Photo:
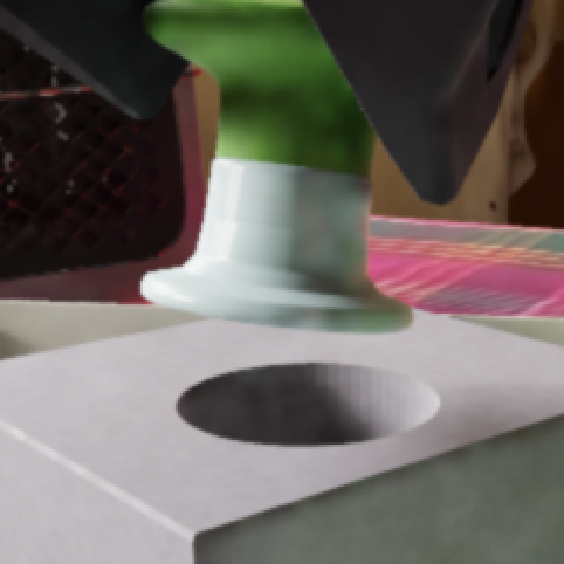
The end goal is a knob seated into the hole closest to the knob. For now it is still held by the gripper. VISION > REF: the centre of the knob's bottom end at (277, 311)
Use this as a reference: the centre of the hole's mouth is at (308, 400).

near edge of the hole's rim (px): (310, 446)
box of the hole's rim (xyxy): [176, 363, 439, 446]
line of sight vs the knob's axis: 84 deg
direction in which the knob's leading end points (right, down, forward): [-0.13, 0.97, 0.22]
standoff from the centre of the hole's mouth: 14.0 mm
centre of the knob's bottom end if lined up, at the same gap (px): (306, 291)
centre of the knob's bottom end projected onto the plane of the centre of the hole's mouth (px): (280, 427)
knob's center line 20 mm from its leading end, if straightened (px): (272, 130)
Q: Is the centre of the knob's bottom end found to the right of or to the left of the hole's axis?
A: left
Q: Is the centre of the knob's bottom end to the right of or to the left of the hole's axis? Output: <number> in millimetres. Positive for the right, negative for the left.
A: -3.5
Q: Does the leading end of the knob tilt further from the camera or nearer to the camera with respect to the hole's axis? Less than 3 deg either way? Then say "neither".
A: nearer
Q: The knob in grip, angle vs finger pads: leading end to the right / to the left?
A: right
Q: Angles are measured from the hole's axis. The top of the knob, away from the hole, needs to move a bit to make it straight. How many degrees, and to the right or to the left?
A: 8° to the left
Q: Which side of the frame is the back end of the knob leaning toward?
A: Right
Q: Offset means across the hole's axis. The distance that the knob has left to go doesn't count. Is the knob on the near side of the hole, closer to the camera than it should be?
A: Yes
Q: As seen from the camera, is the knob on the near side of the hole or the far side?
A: near
